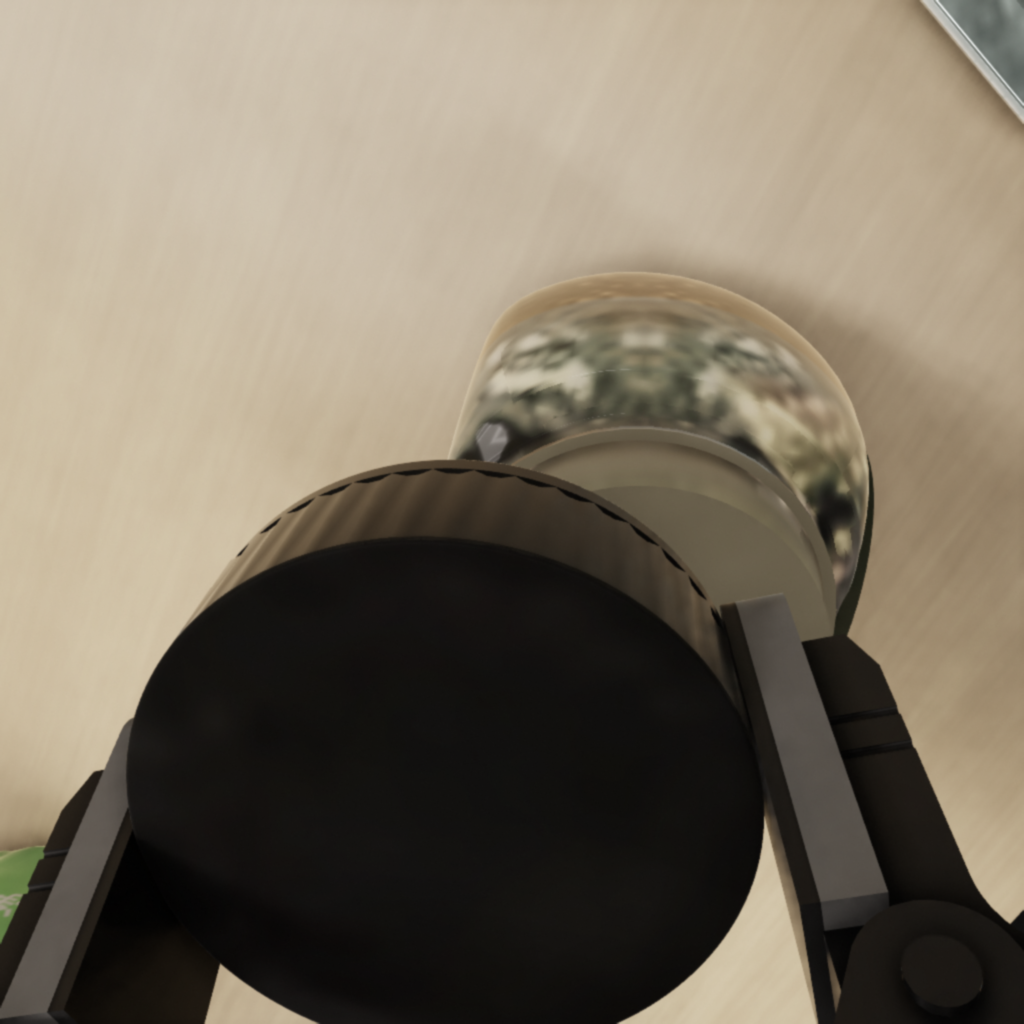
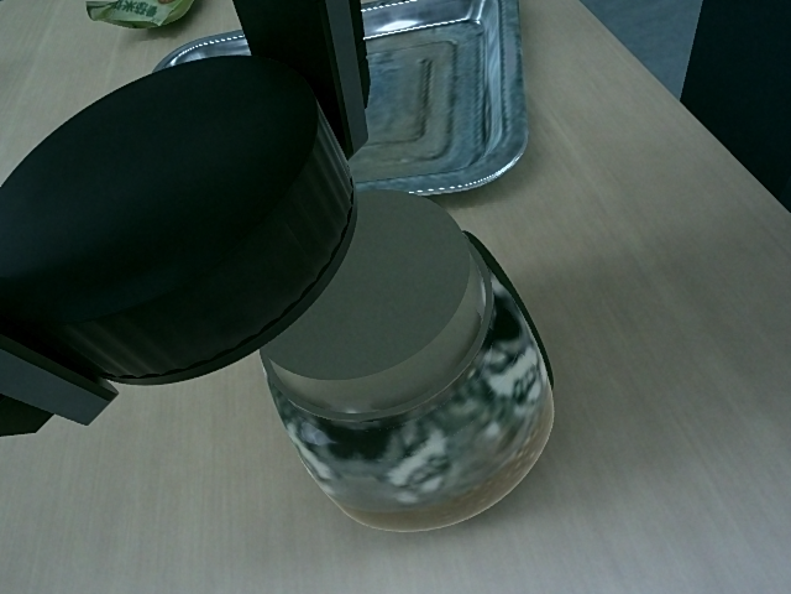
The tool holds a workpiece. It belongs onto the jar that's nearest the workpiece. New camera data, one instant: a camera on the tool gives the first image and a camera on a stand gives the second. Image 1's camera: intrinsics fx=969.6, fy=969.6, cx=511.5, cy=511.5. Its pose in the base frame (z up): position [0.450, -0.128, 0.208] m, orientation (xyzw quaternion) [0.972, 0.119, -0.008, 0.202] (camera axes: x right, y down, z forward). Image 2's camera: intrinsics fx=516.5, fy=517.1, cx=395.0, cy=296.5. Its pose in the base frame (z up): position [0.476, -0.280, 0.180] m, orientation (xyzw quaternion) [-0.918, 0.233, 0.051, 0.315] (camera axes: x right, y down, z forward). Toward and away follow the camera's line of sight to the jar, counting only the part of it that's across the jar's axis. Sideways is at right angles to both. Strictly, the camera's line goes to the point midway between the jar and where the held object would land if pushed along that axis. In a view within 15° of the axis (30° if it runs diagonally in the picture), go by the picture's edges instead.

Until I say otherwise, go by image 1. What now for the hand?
Move the workpiece 2.16 cm right and 0.81 cm farther from the camera. Then guide it straight on.
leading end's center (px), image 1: (463, 715)
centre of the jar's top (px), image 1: (634, 665)
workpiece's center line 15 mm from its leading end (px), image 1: (447, 800)
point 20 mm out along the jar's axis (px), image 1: (643, 751)
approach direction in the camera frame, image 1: [0.06, -0.39, 0.92]
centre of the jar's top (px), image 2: (353, 273)
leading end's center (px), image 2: (206, 239)
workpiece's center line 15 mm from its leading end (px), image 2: (160, 183)
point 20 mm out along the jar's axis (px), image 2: (323, 215)
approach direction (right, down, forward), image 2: [0.24, 0.56, 0.80]
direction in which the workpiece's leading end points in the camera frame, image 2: [0.24, 0.56, 0.79]
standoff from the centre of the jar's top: 2.56 cm
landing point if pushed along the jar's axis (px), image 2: (263, 308)
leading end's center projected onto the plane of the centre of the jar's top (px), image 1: (483, 608)
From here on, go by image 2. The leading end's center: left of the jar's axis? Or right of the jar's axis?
left
